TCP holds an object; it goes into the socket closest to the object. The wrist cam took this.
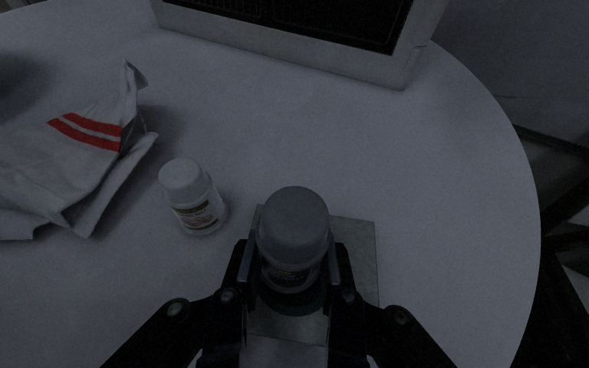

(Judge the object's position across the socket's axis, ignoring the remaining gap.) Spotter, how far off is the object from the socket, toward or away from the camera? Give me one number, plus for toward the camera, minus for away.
-4 mm

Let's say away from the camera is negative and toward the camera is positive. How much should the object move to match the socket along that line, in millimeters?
+4 mm

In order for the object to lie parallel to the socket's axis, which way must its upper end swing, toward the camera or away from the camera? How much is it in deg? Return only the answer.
1° away

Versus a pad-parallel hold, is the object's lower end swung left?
Yes

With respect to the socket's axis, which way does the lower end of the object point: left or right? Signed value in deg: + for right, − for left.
0
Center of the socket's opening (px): [295, 266]
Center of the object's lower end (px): [289, 257]
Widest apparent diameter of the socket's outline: 74 px
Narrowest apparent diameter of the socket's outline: 70 px
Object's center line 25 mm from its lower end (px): [291, 245]
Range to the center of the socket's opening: 16.6 cm

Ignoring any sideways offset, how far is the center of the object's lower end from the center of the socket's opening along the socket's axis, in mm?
Hard to tell when looking along the axis: about 0 to 13 mm. A look from the side would help.
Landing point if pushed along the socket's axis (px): [288, 259]
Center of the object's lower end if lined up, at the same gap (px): [295, 264]
